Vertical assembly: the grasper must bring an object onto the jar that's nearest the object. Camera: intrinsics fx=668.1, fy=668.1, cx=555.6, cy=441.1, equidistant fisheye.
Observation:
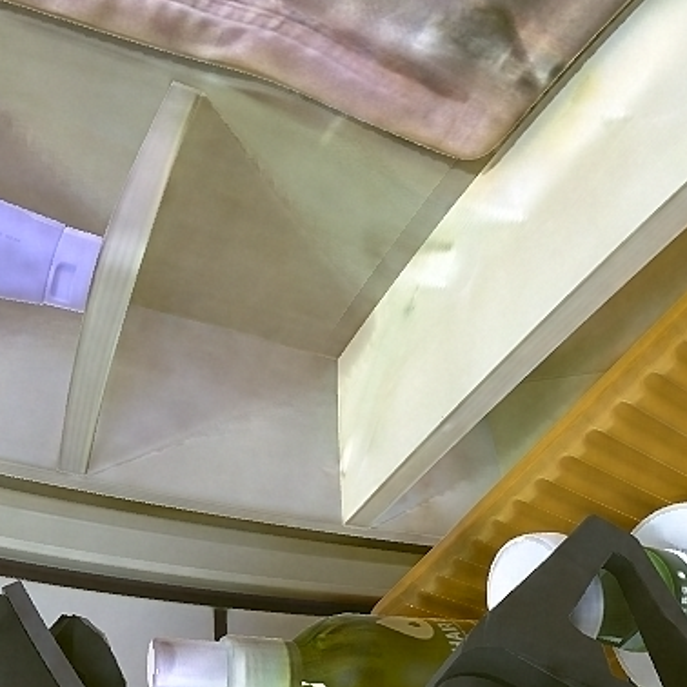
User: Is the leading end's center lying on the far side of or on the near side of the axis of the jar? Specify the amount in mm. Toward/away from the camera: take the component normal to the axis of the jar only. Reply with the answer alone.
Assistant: 2 mm to the far side
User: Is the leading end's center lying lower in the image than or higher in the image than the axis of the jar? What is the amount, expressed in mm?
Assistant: 0 mm
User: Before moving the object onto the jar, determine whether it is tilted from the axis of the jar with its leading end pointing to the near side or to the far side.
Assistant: far side
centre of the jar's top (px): (611, 598)
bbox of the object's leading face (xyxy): [513, 532, 604, 661]
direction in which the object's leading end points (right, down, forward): [0.72, 0.07, 0.69]
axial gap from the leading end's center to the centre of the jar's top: 18 mm
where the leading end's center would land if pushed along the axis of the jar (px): (607, 600)
